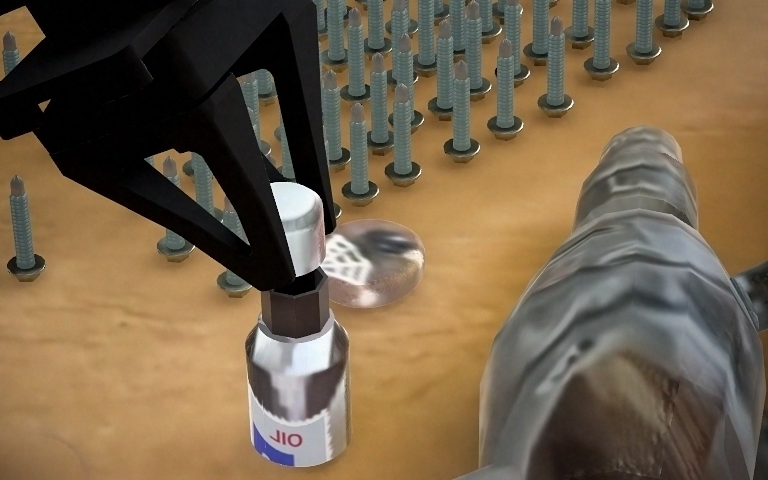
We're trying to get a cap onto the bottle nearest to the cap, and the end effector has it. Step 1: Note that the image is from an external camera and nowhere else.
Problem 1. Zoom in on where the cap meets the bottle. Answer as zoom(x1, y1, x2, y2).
zoom(220, 180, 380, 340)
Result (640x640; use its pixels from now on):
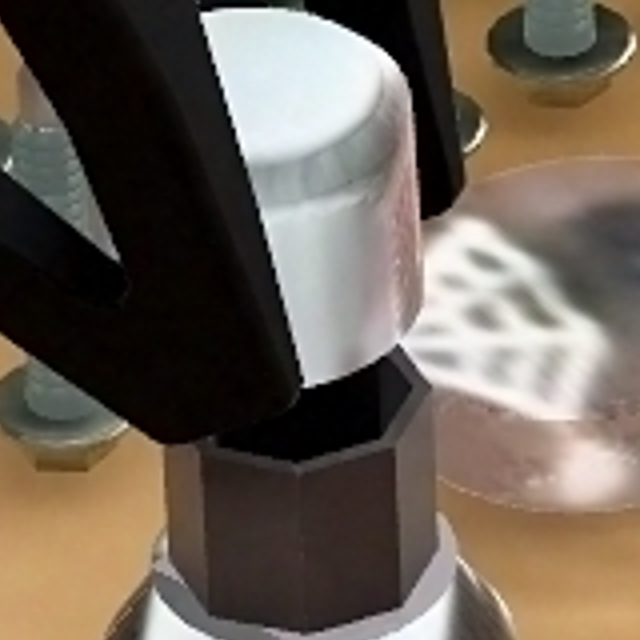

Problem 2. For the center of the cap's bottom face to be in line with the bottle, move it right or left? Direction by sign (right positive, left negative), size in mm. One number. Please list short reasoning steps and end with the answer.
Leading end at (256, 296), bottle at (295, 392)
Gap along the axis ≈ 9.8 mm
Pushed straight on, it lands at (261, 395)
Its miss has a component of 34.8 px left
Scale that way ≈ 12.47 px/mm
Offset = 34.8 / 12.47 = 2.8 mm
Answer: 2.8

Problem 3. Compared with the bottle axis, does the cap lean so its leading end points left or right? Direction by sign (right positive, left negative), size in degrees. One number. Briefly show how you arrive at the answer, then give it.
Leading end at (256, 296)
20 mm back along its center line: (246, 91)
If it were straight, that would be at (245, 90)
The difference has a component of 0.5 px right
At about 12.71 px/mm, that's 0.5 / 12.71 = 0.0 mm
Its top leans asin(0.0 / 20) = 0° that way
Answer: 0
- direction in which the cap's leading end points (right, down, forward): [0.02, 0.81, 0.59]
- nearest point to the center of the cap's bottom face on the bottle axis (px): (291, 293)
